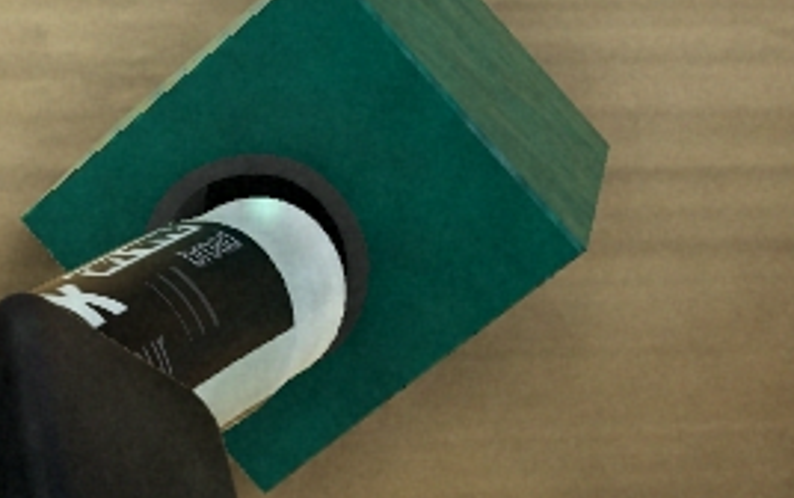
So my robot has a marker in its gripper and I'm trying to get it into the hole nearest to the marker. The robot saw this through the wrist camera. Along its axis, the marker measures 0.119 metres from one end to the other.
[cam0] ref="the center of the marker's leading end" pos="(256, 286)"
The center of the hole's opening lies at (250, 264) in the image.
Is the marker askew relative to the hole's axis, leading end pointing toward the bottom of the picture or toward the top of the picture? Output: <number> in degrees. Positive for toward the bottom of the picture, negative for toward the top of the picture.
9.2
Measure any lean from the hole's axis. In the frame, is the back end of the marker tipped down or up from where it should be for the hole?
up
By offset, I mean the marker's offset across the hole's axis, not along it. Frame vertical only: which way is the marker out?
Toward the top
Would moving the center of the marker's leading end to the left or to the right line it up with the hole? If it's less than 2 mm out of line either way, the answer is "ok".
Left
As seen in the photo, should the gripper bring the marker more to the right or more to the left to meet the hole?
It should bring it more to the left.
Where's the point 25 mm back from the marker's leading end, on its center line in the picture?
(166, 341)
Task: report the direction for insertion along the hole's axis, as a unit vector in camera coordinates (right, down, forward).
[0.24, -0.24, 0.94]
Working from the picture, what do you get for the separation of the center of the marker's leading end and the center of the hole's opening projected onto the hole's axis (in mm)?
9.8 mm
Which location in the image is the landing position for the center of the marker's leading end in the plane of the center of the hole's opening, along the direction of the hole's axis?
(277, 252)
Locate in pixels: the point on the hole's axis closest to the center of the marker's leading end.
(228, 298)
